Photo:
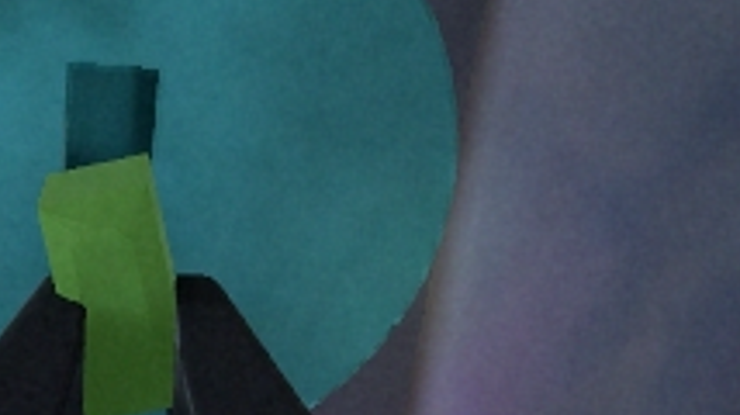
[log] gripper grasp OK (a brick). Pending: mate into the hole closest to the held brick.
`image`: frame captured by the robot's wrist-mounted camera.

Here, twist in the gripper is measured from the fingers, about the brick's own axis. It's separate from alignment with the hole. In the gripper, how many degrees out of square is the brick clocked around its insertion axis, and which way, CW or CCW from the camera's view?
15° CCW
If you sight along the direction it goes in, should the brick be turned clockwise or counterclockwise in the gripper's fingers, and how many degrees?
Clockwise, 15 degrees
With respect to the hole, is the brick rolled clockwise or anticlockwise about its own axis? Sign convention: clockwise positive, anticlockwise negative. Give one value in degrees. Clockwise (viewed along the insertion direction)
-17
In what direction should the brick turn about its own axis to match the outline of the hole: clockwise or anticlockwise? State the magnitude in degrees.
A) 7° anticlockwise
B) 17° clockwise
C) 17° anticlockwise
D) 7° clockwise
B
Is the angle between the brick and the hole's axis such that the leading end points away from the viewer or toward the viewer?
away
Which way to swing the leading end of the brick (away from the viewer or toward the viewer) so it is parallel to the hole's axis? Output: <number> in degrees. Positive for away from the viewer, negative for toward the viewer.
-6
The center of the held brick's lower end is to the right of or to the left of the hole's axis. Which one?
right
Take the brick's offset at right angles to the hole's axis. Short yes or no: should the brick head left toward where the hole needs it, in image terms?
Yes
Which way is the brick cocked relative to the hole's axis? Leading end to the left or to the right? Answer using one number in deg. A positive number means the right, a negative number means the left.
-1
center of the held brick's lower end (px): [119, 264]
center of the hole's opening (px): [107, 150]
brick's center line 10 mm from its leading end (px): [117, 307]
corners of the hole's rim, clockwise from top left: [67, 61], [159, 68], [146, 237], [56, 231]
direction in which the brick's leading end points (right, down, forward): [-0.01, -0.10, 0.99]
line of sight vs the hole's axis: 19°
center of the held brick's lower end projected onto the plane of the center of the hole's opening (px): [130, 150]
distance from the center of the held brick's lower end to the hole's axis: 0.0022 m
